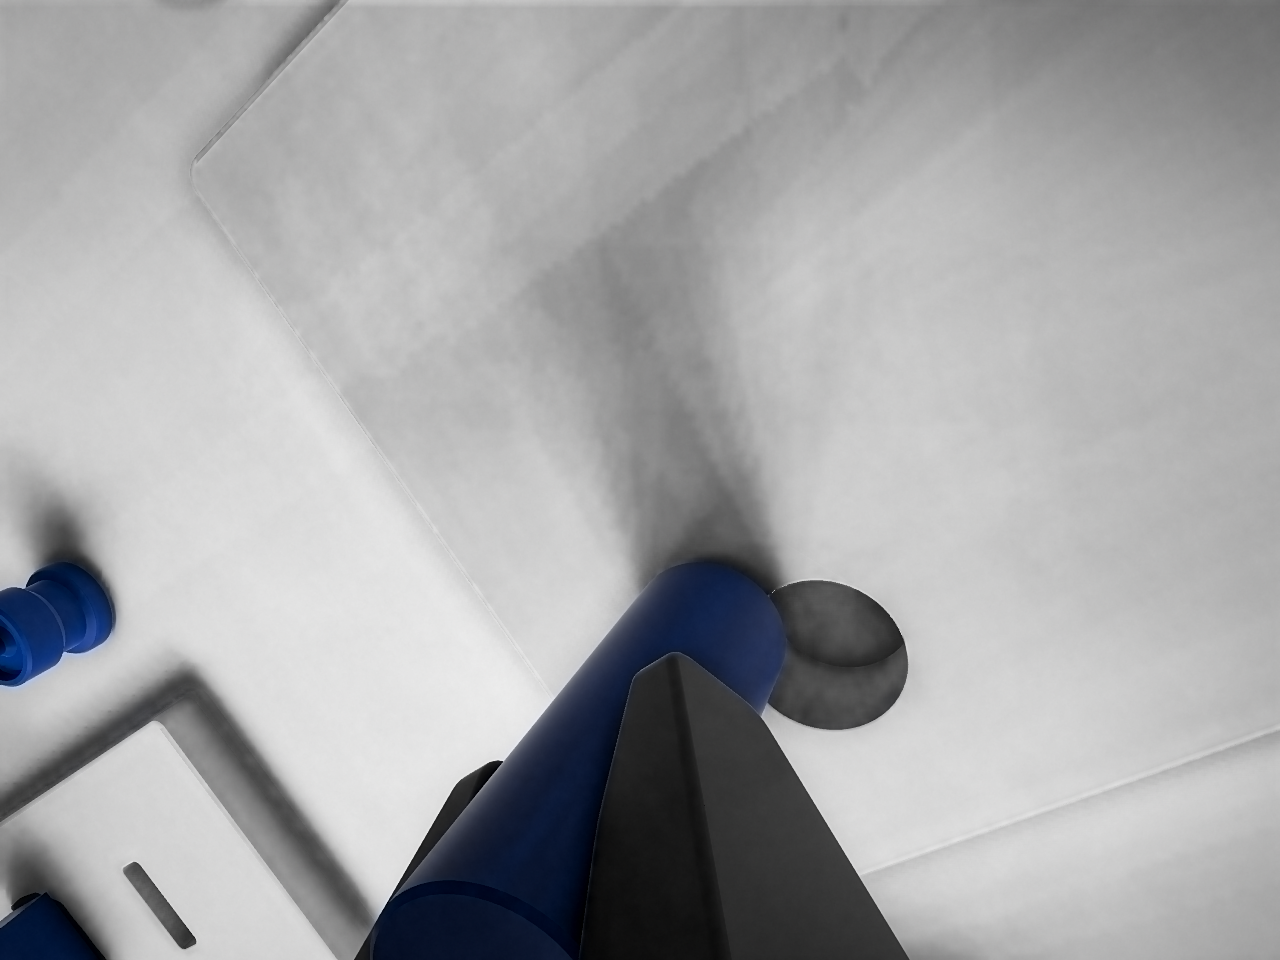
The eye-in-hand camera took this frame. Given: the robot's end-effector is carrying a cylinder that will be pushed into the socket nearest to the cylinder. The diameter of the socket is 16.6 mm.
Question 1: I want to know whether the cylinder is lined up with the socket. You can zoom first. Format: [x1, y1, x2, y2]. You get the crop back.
[260, 220, 1000, 960]
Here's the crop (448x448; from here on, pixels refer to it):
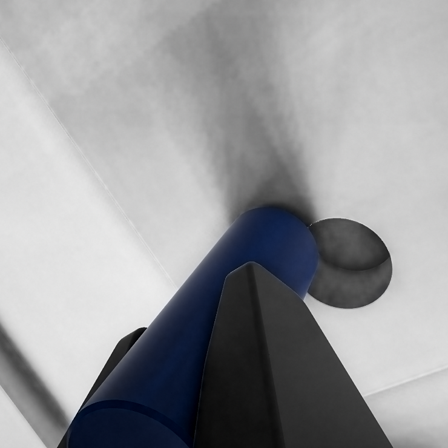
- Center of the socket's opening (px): [340, 264]
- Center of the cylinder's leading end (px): [271, 250]
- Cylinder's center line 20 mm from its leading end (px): [234, 312]
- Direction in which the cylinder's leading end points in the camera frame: [0.33, -0.30, 0.90]
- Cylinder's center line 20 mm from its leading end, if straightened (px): [234, 314]
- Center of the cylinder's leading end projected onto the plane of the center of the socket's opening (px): [276, 242]
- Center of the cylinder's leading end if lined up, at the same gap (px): [337, 272]

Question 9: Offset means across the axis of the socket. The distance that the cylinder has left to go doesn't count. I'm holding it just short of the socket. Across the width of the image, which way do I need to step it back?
To the right.

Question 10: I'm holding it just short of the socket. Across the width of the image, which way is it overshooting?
To the left.
